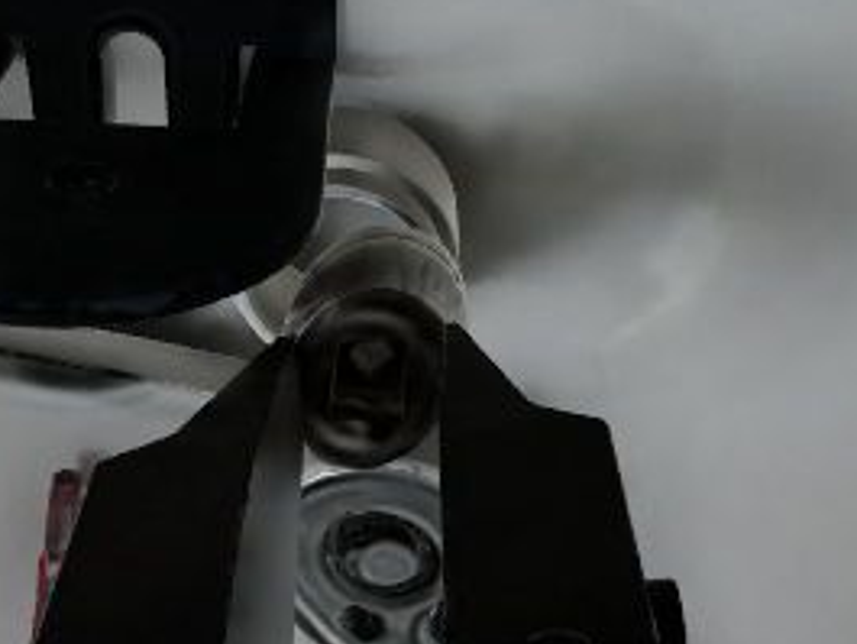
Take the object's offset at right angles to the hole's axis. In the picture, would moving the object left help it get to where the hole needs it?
Yes
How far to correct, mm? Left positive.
4.5 mm
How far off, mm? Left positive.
-4.5 mm
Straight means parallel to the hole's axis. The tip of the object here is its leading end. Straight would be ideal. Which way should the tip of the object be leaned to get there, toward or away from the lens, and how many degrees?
Toward the lens, 11°
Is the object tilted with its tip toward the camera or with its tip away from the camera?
It's tilted 11° with its tip away from the camera.
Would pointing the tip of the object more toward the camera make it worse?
No
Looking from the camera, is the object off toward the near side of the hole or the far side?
Near side
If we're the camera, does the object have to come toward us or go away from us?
away from us
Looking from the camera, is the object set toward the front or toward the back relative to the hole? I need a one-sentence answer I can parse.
It is set toward the front.
